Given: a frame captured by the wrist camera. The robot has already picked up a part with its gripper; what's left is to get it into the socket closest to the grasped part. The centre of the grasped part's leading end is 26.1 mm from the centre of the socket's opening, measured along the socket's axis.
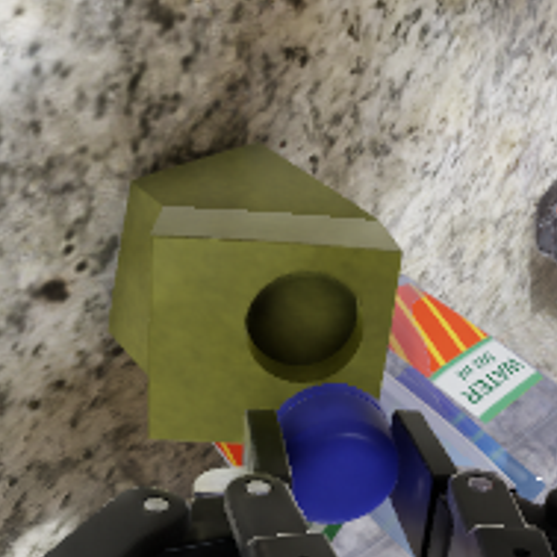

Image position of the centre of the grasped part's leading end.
x=328, y=435
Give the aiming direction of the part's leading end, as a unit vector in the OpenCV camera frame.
[-0.06, -0.52, 0.85]
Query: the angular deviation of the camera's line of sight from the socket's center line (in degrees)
23.4
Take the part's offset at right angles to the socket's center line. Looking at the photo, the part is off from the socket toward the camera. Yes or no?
No
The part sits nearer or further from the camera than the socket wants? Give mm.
Further, 18.3 mm.
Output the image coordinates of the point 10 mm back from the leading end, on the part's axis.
x=333, y=459
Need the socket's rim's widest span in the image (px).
120
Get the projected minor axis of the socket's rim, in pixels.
111
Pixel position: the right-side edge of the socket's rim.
x=363, y=315
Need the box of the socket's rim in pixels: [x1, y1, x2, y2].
[244, 271, 363, 382]
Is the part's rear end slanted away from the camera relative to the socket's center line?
Yes
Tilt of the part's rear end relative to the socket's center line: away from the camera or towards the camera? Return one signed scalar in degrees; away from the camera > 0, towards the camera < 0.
4.6
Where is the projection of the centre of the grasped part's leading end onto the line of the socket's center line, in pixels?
x=314, y=371
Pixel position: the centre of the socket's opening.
x=304, y=328
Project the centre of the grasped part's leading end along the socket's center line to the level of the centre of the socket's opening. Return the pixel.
x=317, y=387
